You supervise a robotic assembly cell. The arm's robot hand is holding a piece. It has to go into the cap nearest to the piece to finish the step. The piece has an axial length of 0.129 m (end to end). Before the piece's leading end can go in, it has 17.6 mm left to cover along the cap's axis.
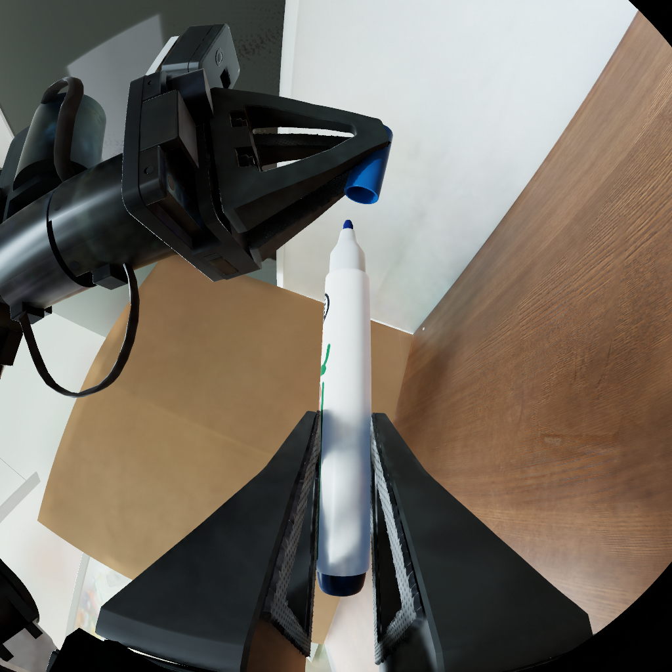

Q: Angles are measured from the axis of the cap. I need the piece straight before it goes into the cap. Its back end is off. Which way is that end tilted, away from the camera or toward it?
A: Toward the camera.
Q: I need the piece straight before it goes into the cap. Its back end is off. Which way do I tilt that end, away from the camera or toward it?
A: Away from the camera.
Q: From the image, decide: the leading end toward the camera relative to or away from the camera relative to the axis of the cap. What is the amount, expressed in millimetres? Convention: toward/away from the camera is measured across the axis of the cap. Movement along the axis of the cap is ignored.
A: Toward, 8 mm
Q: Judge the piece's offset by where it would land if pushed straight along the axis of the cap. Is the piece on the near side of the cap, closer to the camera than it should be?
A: Yes
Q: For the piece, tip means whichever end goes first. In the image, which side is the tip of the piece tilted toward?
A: Left
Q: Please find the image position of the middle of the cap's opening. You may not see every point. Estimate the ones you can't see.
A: [361, 195]
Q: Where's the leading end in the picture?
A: [348, 220]
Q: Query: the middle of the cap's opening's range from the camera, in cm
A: 15.2 cm
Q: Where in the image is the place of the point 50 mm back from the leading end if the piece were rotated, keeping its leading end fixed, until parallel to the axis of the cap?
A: [314, 343]
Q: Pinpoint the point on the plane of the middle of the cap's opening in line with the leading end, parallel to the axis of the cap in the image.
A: [358, 184]
